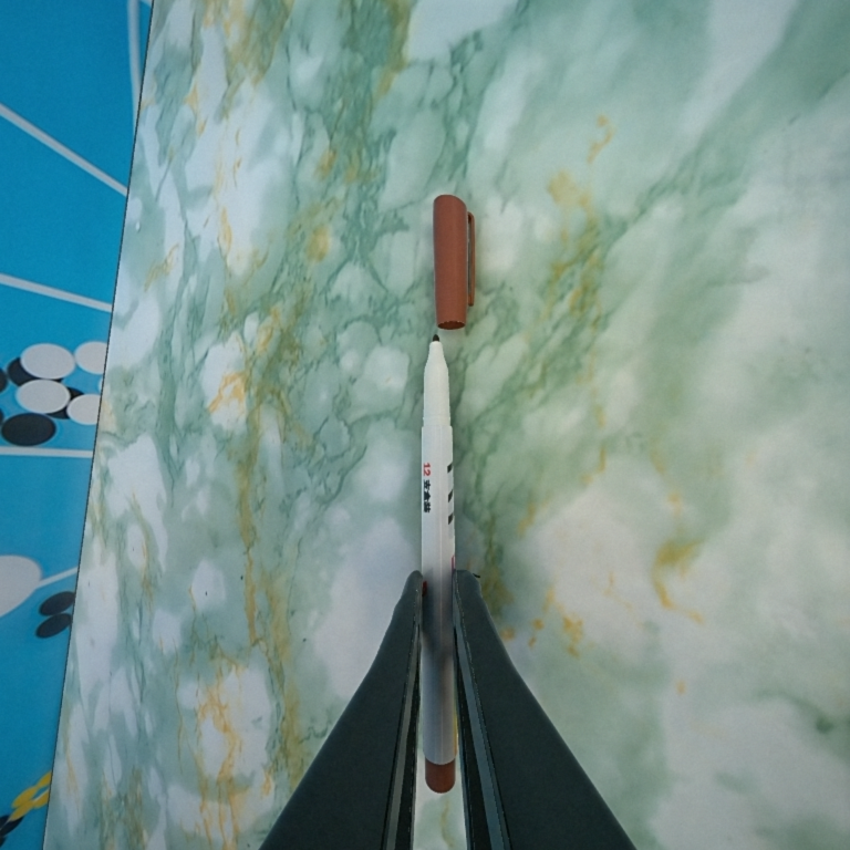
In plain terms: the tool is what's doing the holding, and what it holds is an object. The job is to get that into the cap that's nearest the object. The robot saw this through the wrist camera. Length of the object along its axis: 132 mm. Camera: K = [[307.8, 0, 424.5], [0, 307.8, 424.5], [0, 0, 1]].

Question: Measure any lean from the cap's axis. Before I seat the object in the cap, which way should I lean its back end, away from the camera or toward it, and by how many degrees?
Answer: Away from the camera, by 10 degrees.

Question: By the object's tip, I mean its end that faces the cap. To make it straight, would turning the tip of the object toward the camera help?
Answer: Yes

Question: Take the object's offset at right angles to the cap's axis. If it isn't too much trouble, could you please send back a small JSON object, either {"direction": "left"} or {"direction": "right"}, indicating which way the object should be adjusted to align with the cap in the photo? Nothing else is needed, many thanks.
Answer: {"direction": "right"}

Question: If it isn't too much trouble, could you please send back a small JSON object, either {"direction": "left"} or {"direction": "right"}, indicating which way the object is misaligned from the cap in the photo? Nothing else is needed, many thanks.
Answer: {"direction": "left"}

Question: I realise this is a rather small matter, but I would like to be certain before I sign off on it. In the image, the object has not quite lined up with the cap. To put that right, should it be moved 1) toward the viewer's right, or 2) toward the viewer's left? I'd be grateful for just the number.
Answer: 1
